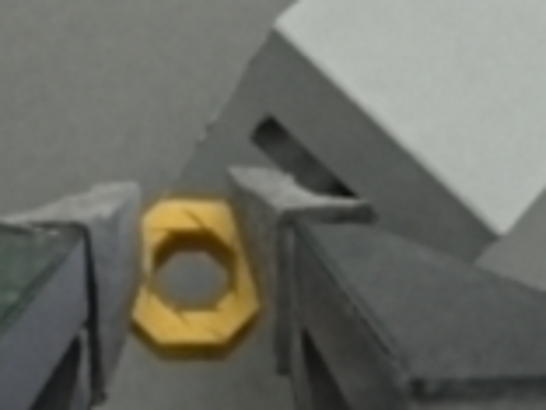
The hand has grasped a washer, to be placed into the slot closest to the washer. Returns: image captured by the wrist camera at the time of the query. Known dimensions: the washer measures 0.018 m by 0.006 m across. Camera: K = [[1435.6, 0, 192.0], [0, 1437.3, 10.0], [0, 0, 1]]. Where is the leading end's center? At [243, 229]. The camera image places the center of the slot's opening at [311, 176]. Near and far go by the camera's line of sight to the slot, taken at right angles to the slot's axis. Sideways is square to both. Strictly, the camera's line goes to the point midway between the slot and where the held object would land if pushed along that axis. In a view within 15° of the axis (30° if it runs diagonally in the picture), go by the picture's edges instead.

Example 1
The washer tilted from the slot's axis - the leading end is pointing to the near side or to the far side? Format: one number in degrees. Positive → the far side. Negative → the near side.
-13.3

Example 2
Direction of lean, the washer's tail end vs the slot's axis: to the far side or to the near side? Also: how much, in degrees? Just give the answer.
Far side, 13.3°

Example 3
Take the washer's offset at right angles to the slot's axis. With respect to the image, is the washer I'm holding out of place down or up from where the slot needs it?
up

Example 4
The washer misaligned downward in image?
No

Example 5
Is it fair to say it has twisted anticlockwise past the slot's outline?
Yes

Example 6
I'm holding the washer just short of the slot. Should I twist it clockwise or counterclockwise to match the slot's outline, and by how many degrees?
Clockwise, 12.3 degrees.

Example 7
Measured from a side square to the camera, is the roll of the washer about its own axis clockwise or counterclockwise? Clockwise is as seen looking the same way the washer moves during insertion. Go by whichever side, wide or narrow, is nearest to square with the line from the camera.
Counterclockwise

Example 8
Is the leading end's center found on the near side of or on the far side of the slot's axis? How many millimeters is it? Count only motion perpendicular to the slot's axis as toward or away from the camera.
Near side, 3 mm

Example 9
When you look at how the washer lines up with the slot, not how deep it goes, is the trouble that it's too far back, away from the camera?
No
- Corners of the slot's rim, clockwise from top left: [266, 109], [378, 216], [355, 241], [247, 137]
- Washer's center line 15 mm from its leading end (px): [155, 314]
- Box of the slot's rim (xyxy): [247, 109, 378, 241]
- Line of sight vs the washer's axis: 71.1°
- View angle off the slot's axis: 54.5°
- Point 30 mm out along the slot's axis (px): [160, 322]
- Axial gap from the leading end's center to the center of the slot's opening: 15 mm
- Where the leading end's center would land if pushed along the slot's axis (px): [316, 160]
